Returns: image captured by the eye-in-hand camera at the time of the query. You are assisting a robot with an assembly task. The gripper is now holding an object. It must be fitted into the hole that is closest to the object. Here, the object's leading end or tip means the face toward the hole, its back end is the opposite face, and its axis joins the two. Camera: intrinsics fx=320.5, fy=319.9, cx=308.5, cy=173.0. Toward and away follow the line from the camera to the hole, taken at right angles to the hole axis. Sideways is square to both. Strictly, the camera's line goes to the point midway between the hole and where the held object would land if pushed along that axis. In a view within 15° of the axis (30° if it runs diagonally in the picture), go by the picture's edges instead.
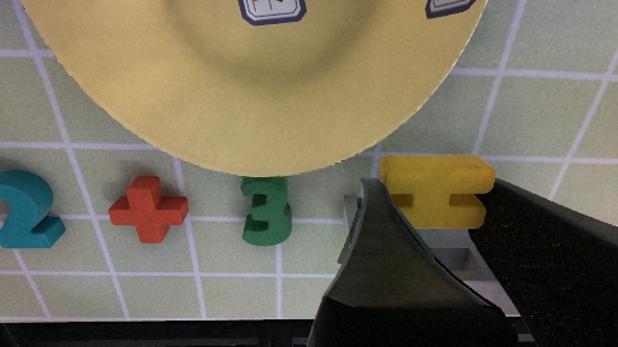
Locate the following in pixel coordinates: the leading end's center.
(425, 220)
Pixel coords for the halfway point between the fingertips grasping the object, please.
(423, 199)
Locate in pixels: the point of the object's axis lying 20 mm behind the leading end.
(434, 168)
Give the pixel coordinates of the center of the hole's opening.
(428, 258)
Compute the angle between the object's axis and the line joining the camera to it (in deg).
58 degrees
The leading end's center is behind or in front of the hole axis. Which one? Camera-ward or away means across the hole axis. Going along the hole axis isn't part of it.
In front
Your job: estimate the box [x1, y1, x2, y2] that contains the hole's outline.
[379, 247, 483, 270]
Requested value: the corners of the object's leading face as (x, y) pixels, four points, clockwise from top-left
(374, 211), (467, 211), (481, 230), (380, 229)
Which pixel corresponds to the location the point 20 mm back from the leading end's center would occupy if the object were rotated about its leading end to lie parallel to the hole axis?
(435, 169)
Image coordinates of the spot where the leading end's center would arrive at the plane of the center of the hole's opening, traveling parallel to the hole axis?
(417, 260)
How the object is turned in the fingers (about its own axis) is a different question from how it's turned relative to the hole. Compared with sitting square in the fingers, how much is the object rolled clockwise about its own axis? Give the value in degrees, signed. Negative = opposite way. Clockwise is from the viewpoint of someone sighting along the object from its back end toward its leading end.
3
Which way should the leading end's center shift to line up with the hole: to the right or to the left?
Right
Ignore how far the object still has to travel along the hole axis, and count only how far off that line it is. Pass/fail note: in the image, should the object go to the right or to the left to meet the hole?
To the right
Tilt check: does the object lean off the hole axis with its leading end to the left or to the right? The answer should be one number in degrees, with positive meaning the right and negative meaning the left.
1
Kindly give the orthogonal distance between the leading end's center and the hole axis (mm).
4.4 mm
